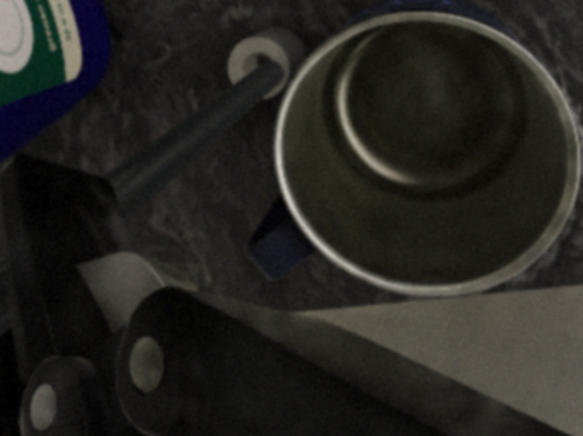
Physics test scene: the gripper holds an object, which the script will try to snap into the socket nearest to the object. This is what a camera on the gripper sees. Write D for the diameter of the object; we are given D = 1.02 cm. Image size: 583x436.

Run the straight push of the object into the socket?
No. Shift the object 5.9 mm left and 1.4 mm toward the top of the picture. Then push it straight in.
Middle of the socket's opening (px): (258, 68)
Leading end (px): (271, 73)
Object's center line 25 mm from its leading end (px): (257, 84)
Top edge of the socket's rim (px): (258, 52)
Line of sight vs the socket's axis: 15°

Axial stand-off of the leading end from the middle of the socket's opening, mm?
Unclear from this far: about 0 to 16 mm. A closer look would help.
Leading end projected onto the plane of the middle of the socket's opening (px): (272, 72)
